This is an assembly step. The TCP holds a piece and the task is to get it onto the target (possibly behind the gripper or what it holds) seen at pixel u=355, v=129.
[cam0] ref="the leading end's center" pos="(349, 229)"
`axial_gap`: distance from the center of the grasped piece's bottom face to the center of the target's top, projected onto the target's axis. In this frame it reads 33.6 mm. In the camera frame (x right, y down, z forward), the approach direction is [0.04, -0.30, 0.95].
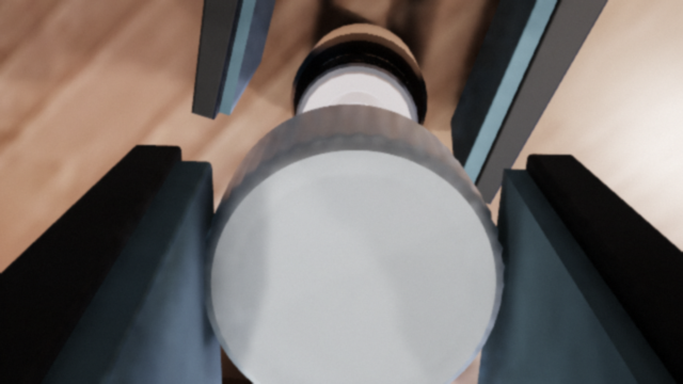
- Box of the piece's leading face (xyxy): [221, 102, 475, 343]
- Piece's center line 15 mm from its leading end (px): (353, 284)
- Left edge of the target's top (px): (299, 129)
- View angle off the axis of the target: 12 degrees
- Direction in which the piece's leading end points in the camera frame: [-0.02, -0.27, 0.96]
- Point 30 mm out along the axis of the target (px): (349, 187)
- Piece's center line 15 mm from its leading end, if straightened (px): (343, 288)
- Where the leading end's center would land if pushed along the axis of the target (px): (355, 152)
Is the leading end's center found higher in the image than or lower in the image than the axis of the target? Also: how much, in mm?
Lower, 3.6 mm
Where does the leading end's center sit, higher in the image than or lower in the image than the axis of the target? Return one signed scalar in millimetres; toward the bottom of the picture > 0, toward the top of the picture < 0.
3.6
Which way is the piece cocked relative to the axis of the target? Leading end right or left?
Left
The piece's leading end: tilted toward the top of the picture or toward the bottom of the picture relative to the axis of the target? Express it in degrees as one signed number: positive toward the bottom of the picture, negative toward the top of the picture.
1
